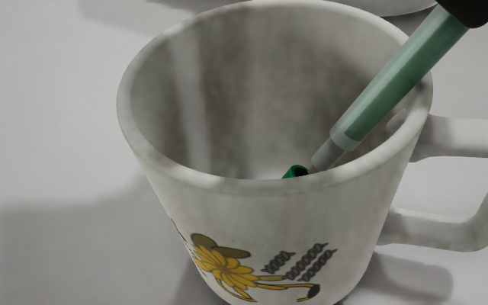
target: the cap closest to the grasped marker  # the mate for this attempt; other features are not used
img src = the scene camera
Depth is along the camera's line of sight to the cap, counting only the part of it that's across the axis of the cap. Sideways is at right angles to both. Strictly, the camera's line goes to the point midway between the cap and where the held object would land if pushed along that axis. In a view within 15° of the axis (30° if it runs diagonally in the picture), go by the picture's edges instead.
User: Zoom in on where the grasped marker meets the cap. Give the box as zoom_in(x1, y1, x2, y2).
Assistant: zoom_in(260, 100, 370, 210)
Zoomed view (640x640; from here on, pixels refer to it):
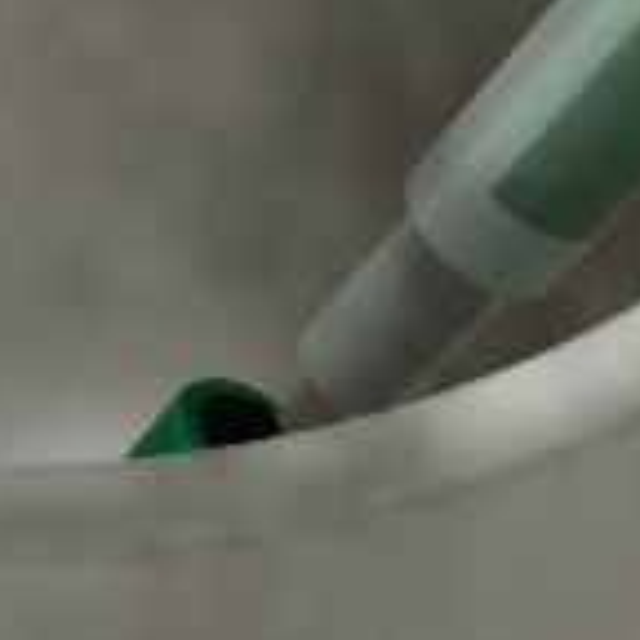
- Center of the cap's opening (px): (248, 439)
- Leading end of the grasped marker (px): (272, 456)
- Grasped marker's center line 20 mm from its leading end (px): (465, 245)
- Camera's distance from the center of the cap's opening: 17.5 cm
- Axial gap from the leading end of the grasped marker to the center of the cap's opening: 2.1 mm
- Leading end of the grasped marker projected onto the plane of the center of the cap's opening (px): (254, 477)
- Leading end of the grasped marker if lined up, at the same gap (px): (267, 418)
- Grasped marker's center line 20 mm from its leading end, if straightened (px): (467, 239)
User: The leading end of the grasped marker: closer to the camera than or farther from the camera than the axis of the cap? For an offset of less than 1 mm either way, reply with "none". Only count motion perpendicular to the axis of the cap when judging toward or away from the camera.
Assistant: Closer
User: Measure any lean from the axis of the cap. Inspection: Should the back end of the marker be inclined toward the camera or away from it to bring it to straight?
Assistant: The back end should be inclined 2° away from the camera.
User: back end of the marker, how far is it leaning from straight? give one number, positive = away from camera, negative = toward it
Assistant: -2°
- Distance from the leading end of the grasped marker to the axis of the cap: 3.1 mm
